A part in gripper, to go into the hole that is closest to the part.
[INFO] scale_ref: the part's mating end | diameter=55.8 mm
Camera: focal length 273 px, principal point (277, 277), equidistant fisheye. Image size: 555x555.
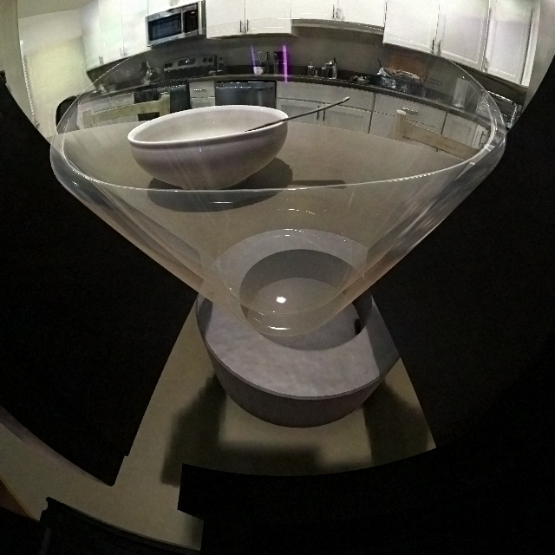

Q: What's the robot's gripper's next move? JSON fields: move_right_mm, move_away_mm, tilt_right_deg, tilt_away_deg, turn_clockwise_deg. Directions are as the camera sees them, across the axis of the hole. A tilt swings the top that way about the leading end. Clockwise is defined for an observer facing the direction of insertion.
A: {"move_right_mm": 9.7, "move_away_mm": 1.2, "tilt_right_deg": 1, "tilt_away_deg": 18, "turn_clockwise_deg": 0}
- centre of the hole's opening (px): (306, 291)
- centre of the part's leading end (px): (284, 276)
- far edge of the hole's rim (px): (309, 249)
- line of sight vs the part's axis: 27.2 degrees
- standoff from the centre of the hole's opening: 9.0 mm
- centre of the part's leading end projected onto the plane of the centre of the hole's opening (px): (283, 291)
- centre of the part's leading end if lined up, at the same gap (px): (309, 276)
